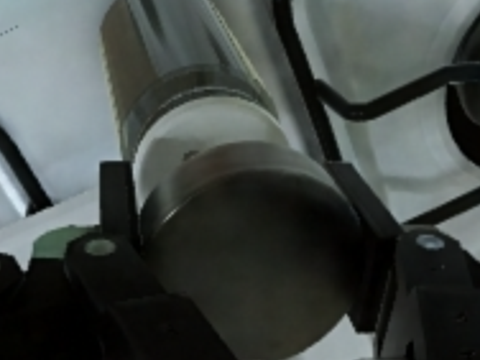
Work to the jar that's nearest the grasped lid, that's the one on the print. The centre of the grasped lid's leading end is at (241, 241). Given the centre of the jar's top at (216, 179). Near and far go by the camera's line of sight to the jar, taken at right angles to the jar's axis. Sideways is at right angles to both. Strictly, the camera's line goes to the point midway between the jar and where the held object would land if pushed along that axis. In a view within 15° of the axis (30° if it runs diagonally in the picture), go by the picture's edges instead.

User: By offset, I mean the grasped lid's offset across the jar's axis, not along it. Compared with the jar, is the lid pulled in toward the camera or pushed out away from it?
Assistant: Pulled in
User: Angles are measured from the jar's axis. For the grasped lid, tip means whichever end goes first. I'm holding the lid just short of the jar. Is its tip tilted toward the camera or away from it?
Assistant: Away from the camera.
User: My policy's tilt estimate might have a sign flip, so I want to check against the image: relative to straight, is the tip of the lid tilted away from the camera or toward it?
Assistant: The tip is tilted away from the camera.
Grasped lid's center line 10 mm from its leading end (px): (251, 267)
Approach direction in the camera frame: [-0.05, -0.49, 0.87]
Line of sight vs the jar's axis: 34.4 deg
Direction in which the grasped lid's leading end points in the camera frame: [-0.01, -0.38, 0.92]
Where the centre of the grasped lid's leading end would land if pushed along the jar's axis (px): (208, 153)
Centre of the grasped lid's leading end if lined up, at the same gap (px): (249, 269)
